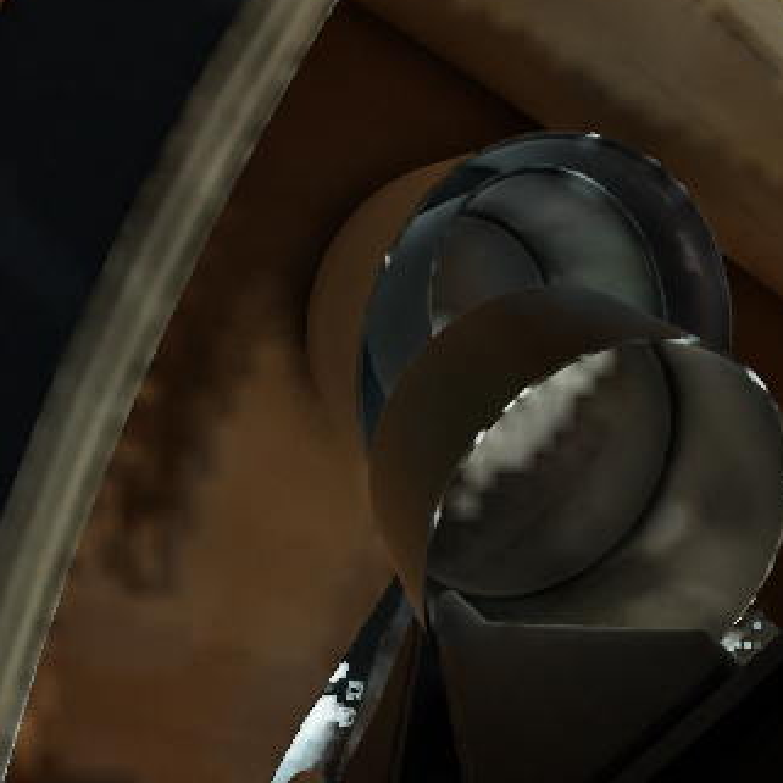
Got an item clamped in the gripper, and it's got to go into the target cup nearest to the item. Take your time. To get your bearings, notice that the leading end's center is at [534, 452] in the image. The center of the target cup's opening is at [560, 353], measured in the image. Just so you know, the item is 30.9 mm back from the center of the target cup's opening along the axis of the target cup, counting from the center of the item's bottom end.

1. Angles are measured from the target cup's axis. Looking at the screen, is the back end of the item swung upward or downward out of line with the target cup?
downward

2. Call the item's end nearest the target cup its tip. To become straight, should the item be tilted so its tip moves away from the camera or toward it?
It should be tilted so its tip moves toward the camera.

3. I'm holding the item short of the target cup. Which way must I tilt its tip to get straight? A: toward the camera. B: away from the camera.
A

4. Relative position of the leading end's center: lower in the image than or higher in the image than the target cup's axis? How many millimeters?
17.3 mm lower

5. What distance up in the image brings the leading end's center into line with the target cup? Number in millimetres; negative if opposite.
17.3

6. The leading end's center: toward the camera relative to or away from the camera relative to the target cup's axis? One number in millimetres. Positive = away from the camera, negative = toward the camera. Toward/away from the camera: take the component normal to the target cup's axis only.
-19.3

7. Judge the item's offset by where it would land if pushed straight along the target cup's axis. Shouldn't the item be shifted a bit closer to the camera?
No
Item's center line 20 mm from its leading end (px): [594, 510]
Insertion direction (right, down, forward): [-0.58, -0.19, 0.79]
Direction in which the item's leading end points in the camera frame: [-0.48, -0.37, 0.79]
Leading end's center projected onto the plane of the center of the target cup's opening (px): [447, 416]
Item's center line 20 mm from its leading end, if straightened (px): [609, 482]
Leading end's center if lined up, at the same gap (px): [660, 376]
